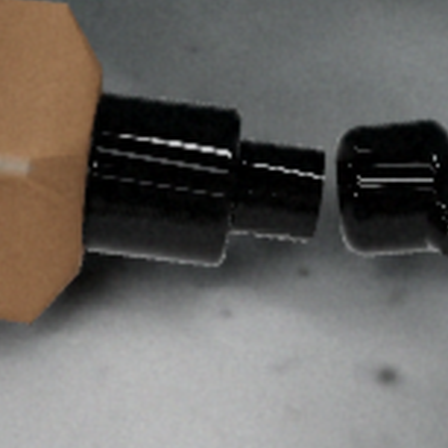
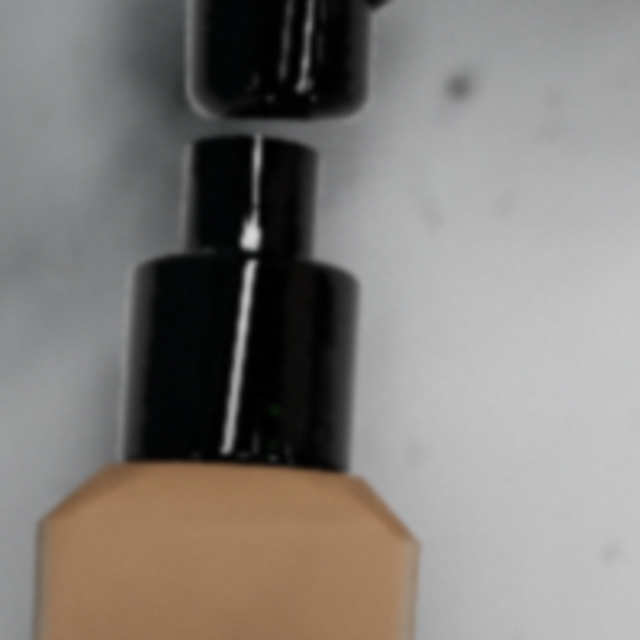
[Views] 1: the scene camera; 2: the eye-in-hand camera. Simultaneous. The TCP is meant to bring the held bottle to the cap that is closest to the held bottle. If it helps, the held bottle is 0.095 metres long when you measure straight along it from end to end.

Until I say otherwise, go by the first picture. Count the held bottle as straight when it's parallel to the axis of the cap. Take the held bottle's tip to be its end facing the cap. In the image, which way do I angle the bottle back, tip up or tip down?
Tip up

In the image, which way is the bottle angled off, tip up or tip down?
Tip down

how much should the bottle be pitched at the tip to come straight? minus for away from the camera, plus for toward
+11°

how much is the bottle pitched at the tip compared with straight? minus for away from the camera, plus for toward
-11°

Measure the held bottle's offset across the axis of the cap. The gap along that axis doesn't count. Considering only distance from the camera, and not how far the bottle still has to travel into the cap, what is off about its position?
It is too far from the camera

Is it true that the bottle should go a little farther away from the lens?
No

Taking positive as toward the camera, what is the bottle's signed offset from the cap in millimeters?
-3.0 mm
